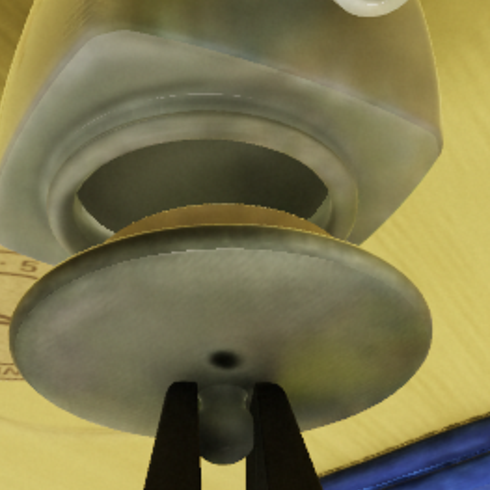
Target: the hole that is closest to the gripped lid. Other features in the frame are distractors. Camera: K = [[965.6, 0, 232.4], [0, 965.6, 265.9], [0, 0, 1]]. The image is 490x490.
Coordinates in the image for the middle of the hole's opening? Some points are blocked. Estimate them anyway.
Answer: (204, 224)

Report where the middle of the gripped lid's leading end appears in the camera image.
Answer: (219, 279)

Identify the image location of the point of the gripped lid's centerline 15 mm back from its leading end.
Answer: (222, 376)

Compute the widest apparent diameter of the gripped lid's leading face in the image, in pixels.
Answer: 265

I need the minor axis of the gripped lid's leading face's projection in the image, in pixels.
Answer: 141

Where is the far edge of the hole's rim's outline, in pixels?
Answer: (205, 291)

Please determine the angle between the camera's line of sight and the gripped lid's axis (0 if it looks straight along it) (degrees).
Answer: 58

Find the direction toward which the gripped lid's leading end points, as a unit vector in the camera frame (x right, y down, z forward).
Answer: [-0.03, -0.84, 0.54]

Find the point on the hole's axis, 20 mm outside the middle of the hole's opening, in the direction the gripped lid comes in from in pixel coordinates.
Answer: (205, 339)

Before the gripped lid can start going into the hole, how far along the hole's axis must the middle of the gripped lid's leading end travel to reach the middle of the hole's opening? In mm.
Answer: 15 mm

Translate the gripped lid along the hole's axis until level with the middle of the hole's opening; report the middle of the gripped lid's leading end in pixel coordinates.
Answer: (218, 190)

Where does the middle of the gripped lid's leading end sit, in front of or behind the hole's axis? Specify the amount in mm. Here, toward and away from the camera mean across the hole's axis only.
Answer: 9 mm in front

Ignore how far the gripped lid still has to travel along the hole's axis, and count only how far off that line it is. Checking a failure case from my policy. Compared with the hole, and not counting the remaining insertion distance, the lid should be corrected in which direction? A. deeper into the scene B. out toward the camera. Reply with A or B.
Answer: A

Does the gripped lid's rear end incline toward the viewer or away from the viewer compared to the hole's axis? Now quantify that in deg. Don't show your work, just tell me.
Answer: 1° toward

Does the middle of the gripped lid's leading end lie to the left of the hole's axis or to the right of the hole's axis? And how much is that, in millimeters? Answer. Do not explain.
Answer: 2 mm right

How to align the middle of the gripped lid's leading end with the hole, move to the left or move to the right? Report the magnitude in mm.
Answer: 2 mm left

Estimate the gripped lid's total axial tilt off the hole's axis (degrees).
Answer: 1
